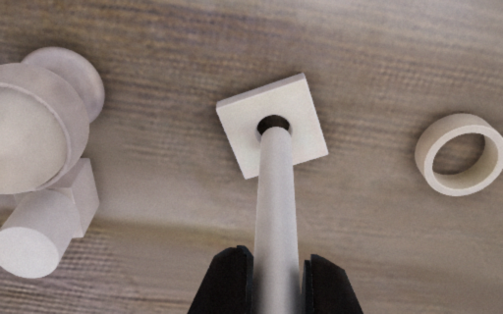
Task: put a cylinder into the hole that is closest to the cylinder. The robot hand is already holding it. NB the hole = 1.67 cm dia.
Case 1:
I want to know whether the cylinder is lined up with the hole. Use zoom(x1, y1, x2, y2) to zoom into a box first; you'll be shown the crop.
zoom(210, 90, 320, 200)
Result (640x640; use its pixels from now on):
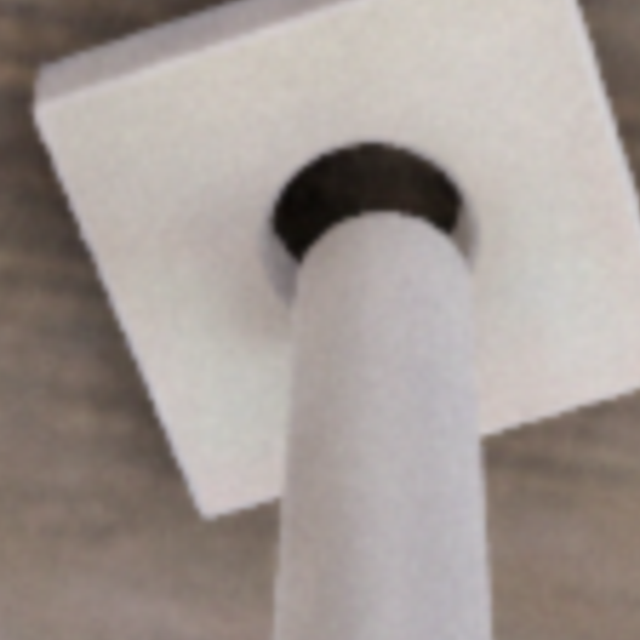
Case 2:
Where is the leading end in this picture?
[382, 290]
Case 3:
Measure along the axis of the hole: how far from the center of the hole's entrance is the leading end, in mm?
3.4 mm
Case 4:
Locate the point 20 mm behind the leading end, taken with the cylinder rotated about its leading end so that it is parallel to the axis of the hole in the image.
[396, 405]
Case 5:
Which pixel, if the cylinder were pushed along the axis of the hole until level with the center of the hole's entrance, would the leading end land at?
[380, 273]
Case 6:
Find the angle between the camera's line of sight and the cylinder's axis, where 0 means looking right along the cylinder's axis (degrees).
27.1
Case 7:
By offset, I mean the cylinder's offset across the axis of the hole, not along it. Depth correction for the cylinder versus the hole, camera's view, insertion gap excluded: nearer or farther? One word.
nearer
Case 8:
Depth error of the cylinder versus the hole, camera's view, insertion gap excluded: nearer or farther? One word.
farther
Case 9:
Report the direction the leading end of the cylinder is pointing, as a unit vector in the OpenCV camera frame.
[0.03, -0.49, 0.87]
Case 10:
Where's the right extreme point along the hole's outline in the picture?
[471, 226]
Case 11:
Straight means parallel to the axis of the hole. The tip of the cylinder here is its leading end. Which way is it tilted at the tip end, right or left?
right
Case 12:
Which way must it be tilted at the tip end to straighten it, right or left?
left
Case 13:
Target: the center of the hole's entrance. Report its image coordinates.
[369, 239]
